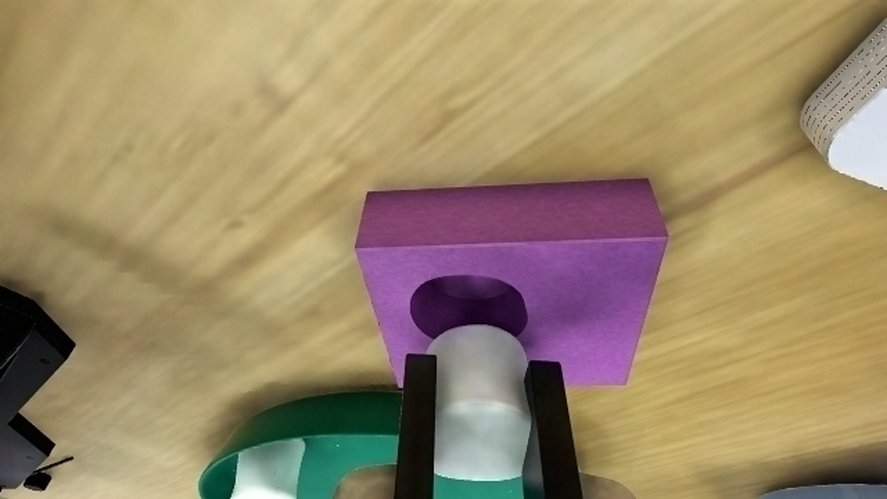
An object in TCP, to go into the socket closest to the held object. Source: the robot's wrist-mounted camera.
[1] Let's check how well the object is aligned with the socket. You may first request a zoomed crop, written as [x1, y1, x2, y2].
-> [330, 190, 630, 490]
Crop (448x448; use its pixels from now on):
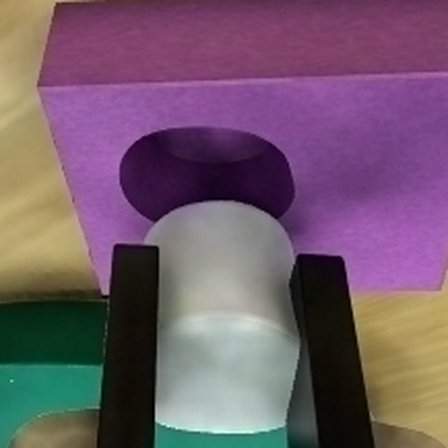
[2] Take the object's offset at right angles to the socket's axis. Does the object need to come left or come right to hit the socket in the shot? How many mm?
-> Left, 2.2 mm
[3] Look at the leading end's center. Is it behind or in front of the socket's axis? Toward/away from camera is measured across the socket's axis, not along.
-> Behind
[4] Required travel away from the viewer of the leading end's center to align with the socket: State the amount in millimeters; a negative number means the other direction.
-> -15.6
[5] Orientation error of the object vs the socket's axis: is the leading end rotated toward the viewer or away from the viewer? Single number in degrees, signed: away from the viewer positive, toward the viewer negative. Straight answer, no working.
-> 15.3
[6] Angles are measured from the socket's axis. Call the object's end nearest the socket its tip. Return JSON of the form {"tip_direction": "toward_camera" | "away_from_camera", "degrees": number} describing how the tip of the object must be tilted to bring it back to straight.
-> {"tip_direction": "toward_camera", "degrees": 15.3}
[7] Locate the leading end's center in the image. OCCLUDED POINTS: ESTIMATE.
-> [216, 255]
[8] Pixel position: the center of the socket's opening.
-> [205, 185]
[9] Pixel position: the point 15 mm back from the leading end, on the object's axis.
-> [219, 318]
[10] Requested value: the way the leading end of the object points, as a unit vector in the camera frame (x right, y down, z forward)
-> [0.02, -0.51, 0.86]
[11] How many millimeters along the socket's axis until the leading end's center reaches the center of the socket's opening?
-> 4.2 mm
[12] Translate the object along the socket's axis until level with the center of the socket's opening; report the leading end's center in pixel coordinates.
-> [216, 236]
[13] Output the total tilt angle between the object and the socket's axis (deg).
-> 15.4°
